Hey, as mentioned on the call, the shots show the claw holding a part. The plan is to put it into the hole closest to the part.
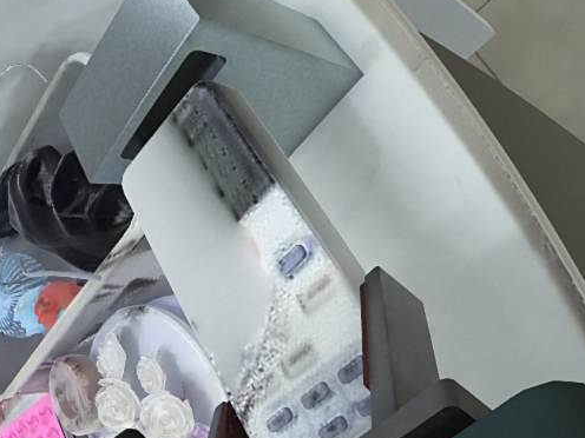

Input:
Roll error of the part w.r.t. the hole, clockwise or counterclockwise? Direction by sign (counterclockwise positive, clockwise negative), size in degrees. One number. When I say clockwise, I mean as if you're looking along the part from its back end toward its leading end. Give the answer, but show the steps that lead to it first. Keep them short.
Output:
Across its leading end, its midline runs from (135, 176) to (213, 81)
Matched to the hole, that would run from (140, 176) to (208, 80)
So it's rolled about 5° clockwise
Answer: -5
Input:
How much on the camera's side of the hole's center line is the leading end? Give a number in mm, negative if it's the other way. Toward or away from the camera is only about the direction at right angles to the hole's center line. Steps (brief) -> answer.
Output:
Leading end at (171, 130), hole at (171, 109)
Gap along the axis ≈ 15.7 mm
Pushed straight in, it lands at (154, 101)
Its miss has a component of 14.9 px toward the camera
Scale that way ≈ 1.67 px/mm
Offset = 14.9 / 1.67 = 8.9 mm
Answer: 8.9
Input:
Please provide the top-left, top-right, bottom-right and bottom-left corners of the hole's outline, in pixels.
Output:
(192, 48), (229, 58), (154, 161), (117, 158)
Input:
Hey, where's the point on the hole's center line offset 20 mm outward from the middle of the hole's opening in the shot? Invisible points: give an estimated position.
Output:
(193, 145)
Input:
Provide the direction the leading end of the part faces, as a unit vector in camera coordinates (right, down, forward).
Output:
[-0.47, -0.81, 0.33]
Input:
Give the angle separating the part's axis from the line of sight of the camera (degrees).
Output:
53 degrees
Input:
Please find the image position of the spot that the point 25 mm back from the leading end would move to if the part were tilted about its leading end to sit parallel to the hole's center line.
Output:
(202, 182)
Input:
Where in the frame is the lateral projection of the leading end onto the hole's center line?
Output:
(188, 137)
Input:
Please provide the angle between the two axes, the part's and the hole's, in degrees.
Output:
0 degrees
